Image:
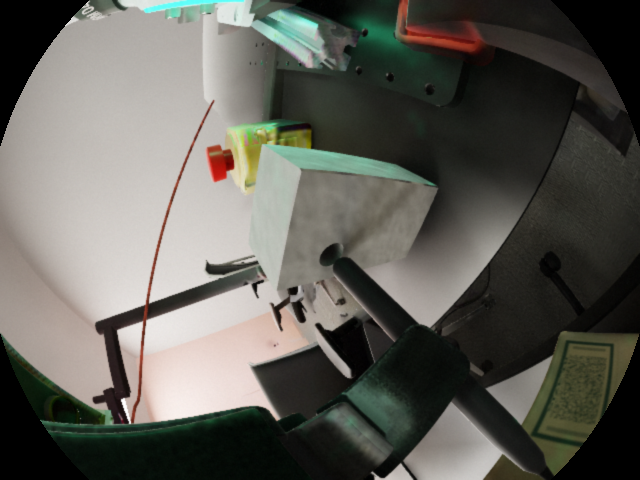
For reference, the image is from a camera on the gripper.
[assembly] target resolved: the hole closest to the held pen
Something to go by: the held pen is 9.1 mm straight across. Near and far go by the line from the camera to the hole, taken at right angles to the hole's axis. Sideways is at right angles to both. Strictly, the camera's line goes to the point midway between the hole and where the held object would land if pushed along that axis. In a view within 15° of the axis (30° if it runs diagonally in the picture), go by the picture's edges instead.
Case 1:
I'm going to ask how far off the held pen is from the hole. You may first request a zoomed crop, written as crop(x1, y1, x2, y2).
crop(300, 200, 410, 310)
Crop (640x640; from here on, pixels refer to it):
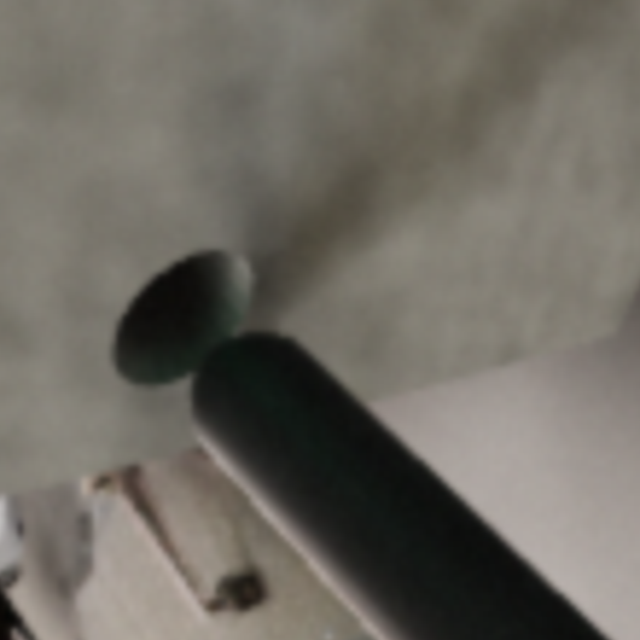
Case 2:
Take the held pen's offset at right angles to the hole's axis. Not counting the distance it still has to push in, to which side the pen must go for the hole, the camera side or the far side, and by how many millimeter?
To the camera side, 4.8 mm.
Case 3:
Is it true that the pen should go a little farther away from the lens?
No
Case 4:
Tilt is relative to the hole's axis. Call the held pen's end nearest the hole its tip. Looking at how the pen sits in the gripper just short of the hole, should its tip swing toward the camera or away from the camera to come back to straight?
Its tip should swing 4° toward the camera.
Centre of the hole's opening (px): (184, 320)
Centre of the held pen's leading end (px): (233, 374)
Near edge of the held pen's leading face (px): (205, 345)
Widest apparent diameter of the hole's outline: 168 px
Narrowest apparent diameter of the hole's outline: 98 px
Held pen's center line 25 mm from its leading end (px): (477, 625)
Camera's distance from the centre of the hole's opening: 8.7 cm
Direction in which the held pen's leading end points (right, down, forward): [-0.50, -0.50, 0.71]
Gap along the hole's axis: 2.6 mm
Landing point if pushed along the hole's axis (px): (211, 351)
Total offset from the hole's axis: 4.8 mm
